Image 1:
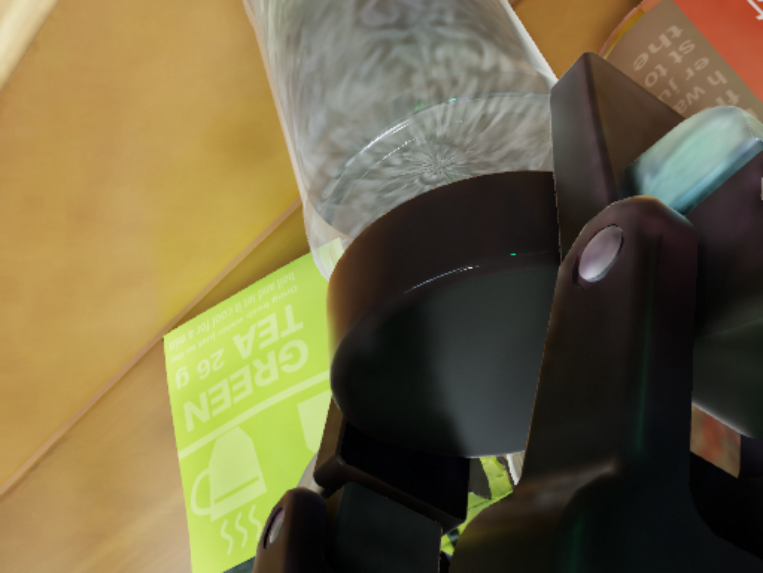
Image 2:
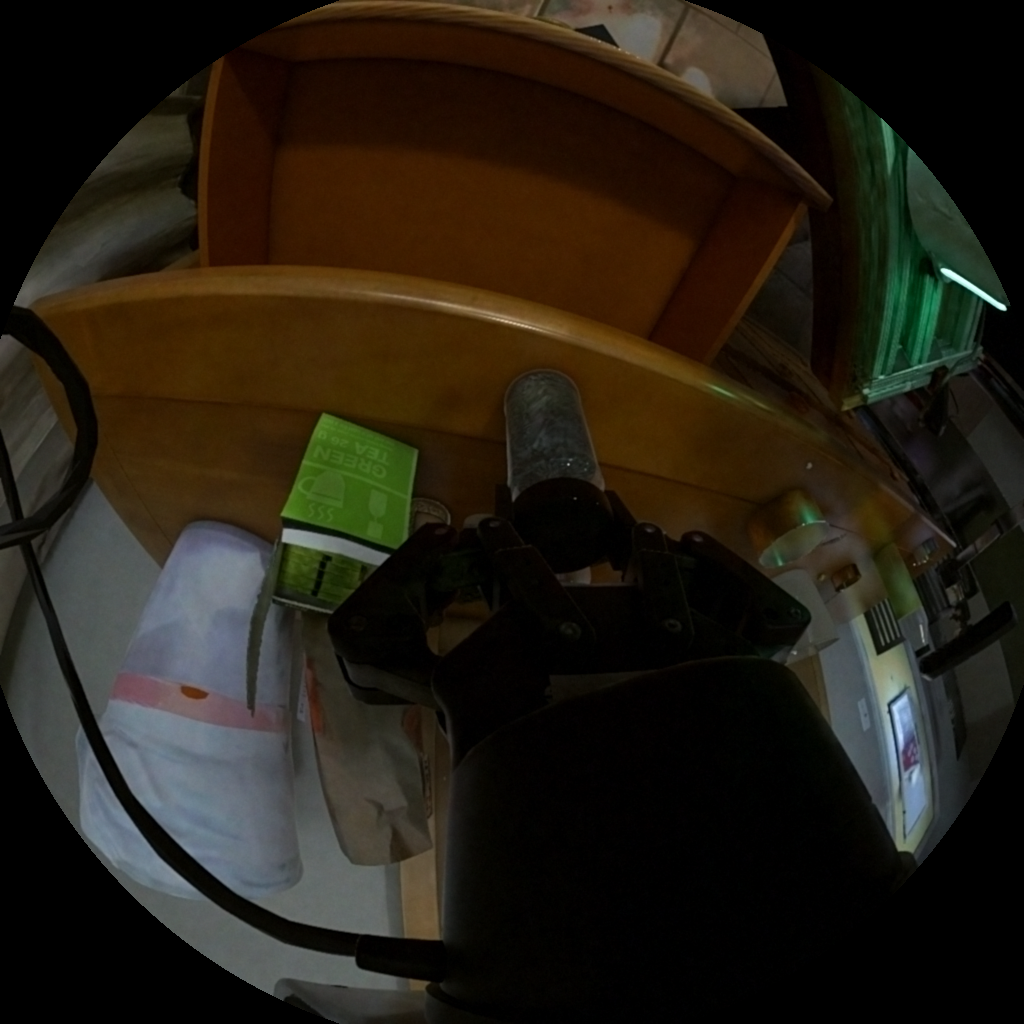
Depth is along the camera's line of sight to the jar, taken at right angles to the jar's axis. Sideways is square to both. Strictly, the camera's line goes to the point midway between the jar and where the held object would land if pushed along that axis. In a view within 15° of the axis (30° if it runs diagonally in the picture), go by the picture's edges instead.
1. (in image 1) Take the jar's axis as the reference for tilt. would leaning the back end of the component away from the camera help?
yes
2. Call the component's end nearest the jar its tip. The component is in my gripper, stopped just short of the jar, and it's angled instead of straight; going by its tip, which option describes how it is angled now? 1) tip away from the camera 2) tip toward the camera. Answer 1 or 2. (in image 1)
1
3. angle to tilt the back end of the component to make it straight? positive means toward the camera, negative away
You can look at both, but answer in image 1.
-7.6°
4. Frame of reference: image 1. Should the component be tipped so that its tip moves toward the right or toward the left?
Its tip should move toward the left.
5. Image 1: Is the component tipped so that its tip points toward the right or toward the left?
Its tip points toward the right.
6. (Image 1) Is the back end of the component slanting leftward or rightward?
It slants leftward.
